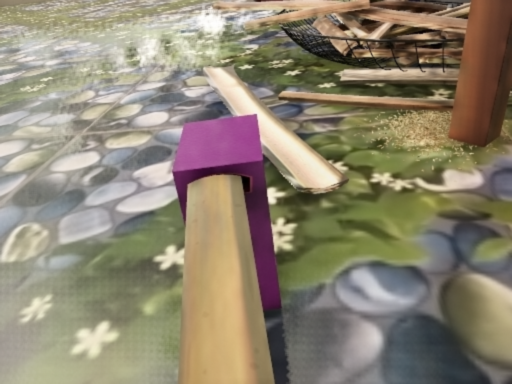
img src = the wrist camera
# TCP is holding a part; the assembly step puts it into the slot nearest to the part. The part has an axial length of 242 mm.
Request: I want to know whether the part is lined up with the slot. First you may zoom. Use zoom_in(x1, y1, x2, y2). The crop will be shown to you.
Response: zoom_in(100, 120, 310, 330)
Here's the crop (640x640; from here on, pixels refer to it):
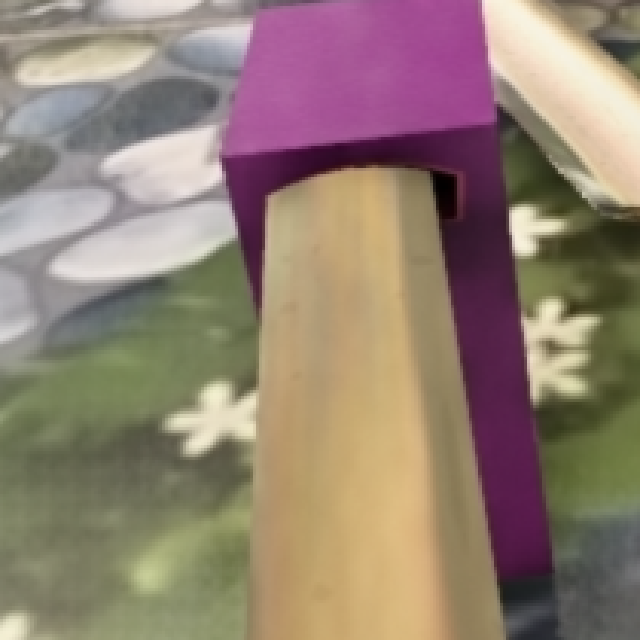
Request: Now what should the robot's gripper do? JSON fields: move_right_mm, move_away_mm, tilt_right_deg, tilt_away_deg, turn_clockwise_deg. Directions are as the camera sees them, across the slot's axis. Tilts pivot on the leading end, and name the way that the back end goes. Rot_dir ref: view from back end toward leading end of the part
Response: {"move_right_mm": 2.3, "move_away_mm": 2.0, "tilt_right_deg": -3, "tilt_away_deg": 0, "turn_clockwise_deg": 0}
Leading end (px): (350, 190)
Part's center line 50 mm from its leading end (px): (362, 418)
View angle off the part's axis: 28 degrees
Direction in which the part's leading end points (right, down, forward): [-0.10, -0.49, 0.86]
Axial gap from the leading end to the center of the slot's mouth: 2 mm
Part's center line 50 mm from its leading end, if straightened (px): (333, 415)
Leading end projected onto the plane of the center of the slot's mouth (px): (350, 183)
